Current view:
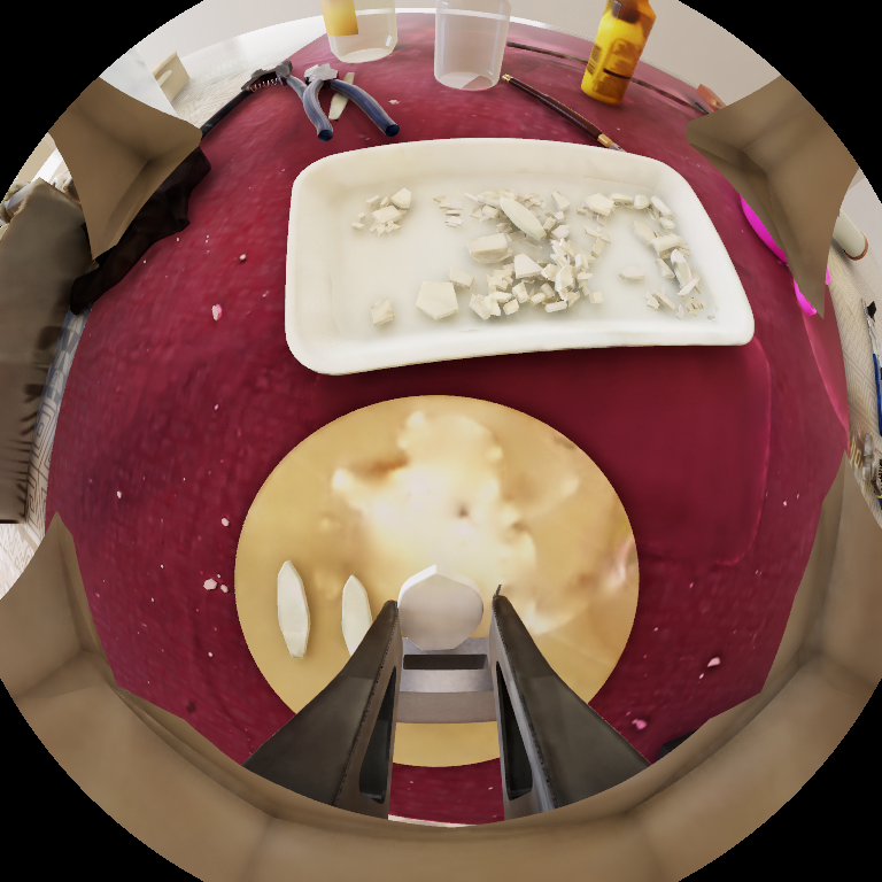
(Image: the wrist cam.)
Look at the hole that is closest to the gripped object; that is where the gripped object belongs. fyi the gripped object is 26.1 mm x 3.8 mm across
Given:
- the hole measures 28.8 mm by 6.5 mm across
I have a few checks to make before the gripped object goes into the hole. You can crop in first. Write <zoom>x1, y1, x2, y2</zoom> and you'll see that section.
<zoom>360, 510, 550, 700</zoom>
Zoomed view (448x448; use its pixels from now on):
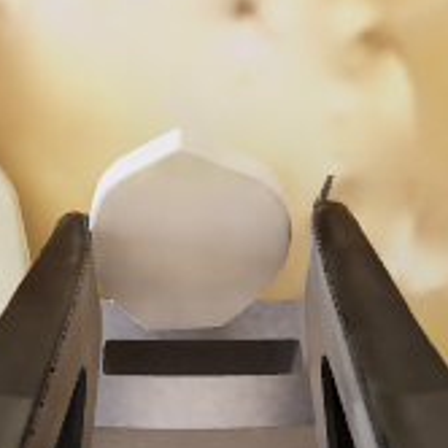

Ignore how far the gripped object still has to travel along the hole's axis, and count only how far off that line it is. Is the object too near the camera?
No

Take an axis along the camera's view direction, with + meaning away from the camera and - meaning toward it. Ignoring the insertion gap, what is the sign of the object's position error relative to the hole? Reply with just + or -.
+

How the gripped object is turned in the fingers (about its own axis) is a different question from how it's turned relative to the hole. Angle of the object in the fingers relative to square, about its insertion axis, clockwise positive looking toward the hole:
-3°

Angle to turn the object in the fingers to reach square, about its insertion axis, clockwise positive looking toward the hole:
+3°

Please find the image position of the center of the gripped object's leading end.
(182, 321)

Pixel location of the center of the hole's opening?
(203, 357)

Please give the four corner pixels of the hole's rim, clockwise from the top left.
(103, 337), (299, 336), (304, 373), (101, 374)

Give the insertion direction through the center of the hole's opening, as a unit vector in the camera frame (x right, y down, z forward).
[-0.03, 0.91, 0.42]

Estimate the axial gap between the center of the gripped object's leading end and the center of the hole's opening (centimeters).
0.2

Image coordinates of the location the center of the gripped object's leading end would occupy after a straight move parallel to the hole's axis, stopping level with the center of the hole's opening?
(182, 328)

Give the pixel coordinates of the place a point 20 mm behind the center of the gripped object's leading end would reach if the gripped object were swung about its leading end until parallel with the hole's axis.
(186, 245)
